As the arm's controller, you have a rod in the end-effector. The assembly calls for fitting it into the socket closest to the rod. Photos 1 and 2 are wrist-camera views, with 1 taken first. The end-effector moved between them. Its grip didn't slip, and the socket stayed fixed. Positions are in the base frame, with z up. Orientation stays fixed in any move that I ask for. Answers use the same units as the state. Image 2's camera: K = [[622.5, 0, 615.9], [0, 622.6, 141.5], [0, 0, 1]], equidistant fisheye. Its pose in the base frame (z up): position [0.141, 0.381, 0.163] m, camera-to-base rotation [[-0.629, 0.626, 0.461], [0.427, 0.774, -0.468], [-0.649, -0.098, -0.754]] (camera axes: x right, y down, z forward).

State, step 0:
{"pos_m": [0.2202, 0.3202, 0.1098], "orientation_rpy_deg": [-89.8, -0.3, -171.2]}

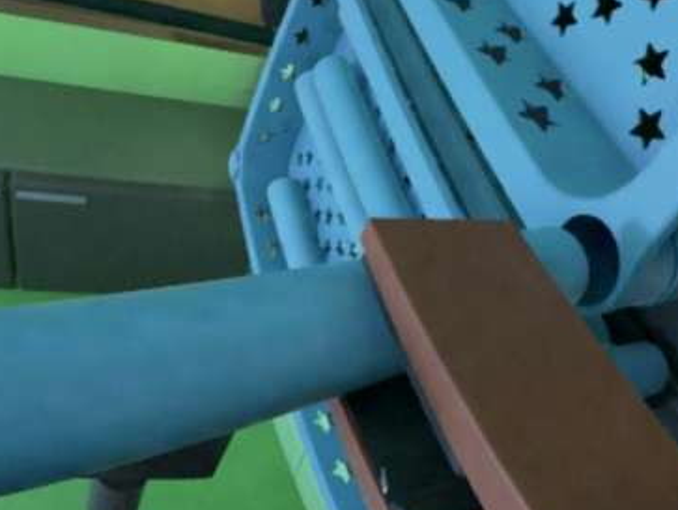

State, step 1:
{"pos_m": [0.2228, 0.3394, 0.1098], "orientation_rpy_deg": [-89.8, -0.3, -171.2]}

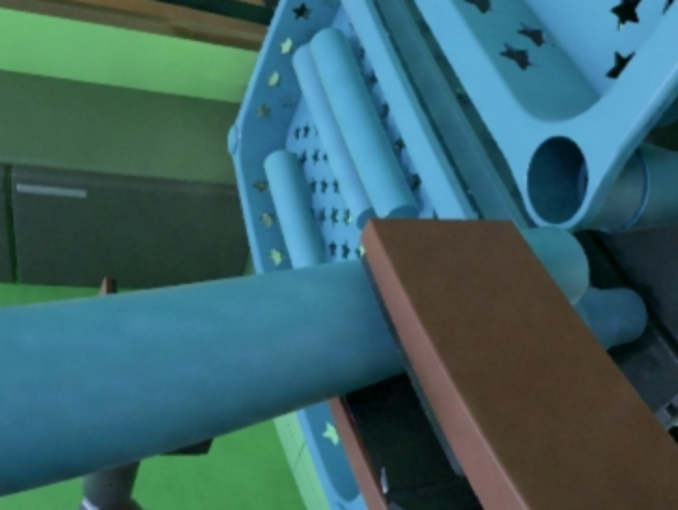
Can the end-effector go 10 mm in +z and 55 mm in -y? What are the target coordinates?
[0.2228, 0.2844, 0.1198]
